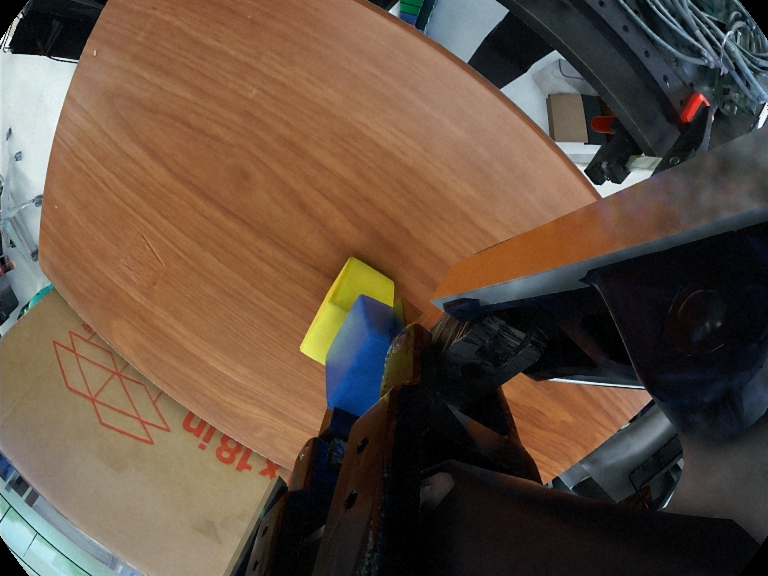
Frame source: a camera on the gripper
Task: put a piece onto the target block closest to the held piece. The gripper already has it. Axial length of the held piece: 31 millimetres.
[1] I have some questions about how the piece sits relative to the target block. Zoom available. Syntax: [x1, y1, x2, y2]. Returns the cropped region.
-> [230, 190, 530, 490]
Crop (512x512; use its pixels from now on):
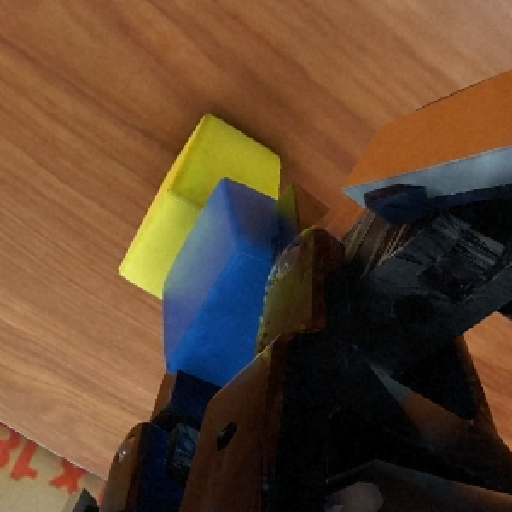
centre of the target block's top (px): [192, 266]

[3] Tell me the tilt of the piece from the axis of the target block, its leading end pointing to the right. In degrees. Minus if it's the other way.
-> -12

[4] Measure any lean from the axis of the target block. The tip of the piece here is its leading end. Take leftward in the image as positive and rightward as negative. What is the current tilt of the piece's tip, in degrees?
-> 12°
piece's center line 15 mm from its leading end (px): [260, 292]

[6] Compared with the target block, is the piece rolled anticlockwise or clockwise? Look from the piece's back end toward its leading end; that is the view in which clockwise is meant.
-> anticlockwise

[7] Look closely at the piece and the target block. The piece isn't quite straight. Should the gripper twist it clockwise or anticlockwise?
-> clockwise

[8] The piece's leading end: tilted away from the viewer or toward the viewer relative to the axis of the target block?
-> away

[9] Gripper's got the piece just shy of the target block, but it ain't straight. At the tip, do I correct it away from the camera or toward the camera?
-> Toward

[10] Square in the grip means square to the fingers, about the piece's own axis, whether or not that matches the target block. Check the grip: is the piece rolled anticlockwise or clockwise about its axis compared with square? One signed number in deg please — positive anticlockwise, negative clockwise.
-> 8
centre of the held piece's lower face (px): [249, 255]
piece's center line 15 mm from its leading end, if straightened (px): [244, 295]
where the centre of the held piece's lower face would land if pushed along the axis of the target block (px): [250, 245]

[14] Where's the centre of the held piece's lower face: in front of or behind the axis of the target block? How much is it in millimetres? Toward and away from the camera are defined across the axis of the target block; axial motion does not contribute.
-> in front, 9.4 mm

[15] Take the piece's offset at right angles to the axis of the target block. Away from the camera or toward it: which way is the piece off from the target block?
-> toward
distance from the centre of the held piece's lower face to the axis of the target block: 15.5 mm
